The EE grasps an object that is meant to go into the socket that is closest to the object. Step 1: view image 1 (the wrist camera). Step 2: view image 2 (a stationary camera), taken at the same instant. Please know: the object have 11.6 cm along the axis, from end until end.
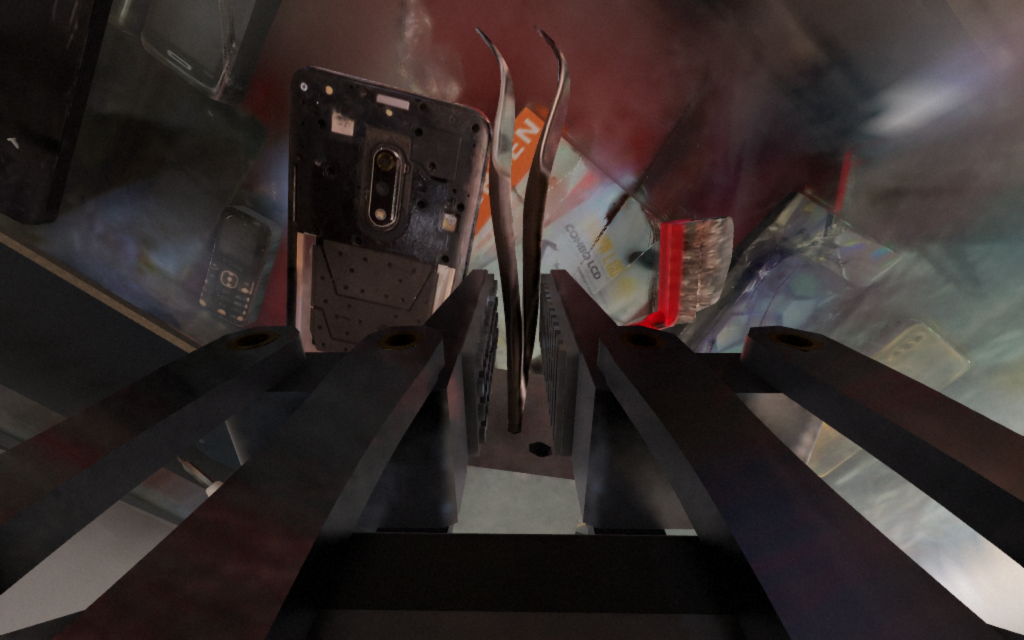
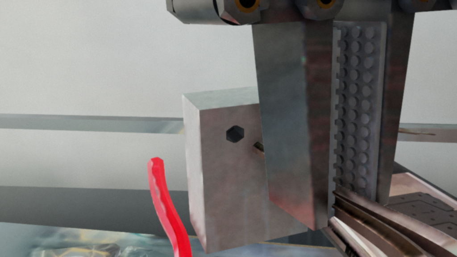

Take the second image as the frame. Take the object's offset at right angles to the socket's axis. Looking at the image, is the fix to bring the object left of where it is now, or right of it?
The fix is to bring it left.
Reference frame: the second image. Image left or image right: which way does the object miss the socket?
Image right
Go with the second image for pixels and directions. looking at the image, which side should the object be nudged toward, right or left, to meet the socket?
left
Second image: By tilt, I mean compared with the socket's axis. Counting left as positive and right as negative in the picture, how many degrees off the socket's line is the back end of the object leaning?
-7°
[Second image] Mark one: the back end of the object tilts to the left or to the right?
right
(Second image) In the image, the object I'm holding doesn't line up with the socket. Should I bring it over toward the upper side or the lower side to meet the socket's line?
upper
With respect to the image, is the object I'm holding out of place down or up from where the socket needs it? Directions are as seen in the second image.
down
